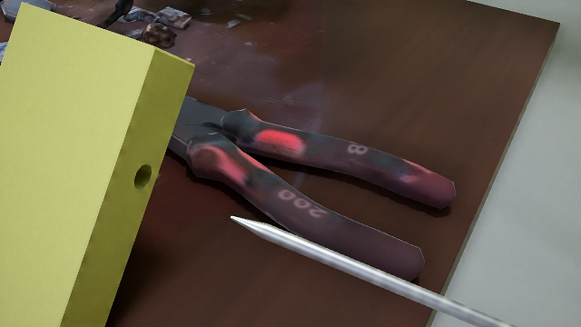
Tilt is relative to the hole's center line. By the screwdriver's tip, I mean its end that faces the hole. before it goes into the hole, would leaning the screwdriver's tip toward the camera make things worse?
yes
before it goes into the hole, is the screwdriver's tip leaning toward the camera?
yes
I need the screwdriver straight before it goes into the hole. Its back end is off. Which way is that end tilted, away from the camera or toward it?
Away from the camera.
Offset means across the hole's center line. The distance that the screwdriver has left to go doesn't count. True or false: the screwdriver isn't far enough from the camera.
False
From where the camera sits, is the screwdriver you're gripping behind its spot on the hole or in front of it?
Behind
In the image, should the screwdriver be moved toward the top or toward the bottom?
Top
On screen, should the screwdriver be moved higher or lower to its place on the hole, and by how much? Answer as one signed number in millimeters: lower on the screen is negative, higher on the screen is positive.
+0.9 mm
